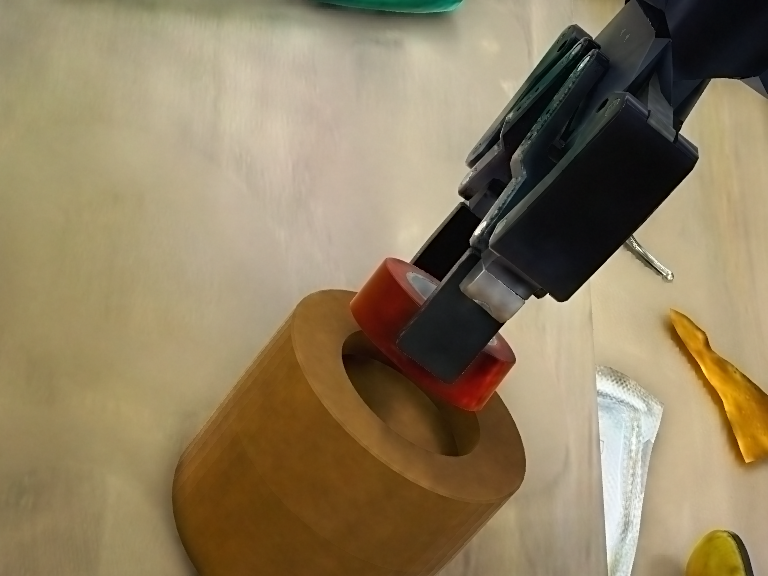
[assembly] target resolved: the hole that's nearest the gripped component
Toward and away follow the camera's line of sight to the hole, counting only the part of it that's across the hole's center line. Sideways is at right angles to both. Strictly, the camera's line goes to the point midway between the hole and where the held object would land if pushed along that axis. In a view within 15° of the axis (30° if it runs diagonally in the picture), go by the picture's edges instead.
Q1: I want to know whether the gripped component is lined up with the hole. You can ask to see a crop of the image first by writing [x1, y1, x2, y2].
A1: [200, 220, 520, 540]
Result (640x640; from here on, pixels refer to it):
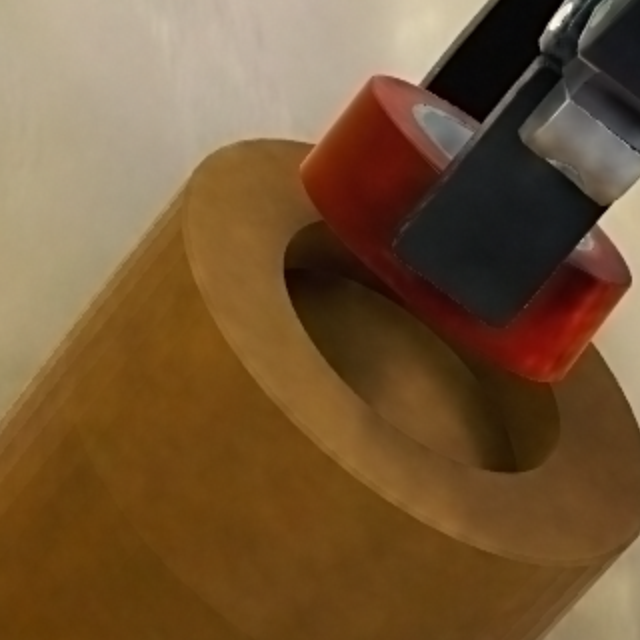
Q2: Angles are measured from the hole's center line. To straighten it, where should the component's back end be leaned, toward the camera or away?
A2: It should be leaned toward the camera.
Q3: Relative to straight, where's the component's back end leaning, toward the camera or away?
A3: It's leaning away from the camera.
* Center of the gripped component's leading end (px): (429, 272)
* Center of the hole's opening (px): (424, 342)
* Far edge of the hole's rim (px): (473, 283)
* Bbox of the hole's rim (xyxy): [283, 219, 559, 472]
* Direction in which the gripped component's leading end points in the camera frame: [-0.62, 0.76, 0.20]
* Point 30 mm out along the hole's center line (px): (536, 211)
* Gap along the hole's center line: 10.2 mm
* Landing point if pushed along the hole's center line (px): (392, 316)
